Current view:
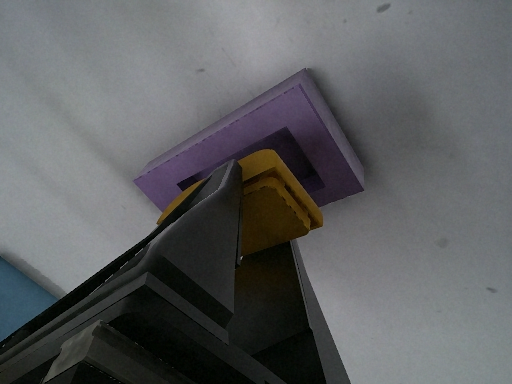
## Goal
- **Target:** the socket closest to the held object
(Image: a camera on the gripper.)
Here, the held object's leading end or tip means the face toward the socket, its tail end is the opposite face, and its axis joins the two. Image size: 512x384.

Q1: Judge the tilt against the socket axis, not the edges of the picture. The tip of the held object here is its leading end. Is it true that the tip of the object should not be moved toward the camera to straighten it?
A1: Yes

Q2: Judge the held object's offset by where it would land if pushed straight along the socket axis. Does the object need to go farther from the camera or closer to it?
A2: Farther from the camera, by 1.5 mm.

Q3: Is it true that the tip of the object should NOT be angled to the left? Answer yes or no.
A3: yes

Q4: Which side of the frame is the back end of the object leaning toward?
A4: Right
